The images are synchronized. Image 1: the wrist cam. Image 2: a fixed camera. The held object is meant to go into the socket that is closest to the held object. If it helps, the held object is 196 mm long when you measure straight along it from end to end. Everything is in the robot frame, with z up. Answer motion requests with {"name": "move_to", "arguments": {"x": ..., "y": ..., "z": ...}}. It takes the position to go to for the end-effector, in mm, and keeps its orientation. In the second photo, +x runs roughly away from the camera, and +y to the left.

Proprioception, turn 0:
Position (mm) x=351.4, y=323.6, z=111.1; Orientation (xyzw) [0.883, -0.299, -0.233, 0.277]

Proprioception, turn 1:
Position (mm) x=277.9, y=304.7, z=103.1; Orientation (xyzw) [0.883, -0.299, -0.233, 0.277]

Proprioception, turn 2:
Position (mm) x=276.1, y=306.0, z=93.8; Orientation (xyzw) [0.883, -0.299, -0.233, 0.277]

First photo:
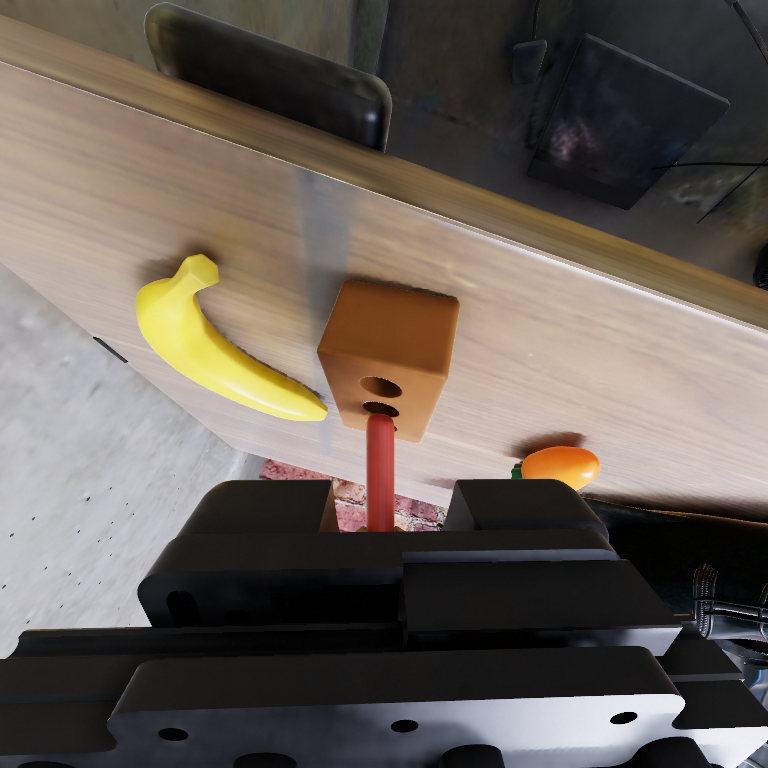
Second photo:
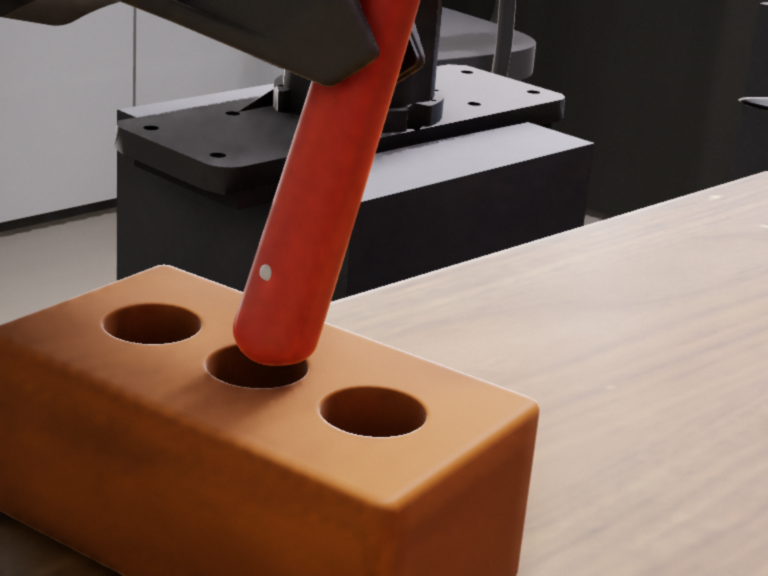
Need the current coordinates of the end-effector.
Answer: x=276.1, y=306.0, z=93.8
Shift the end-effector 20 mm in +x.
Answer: {"name": "move_to", "arguments": {"x": 296.1, "y": 306.0, "z": 93.8}}
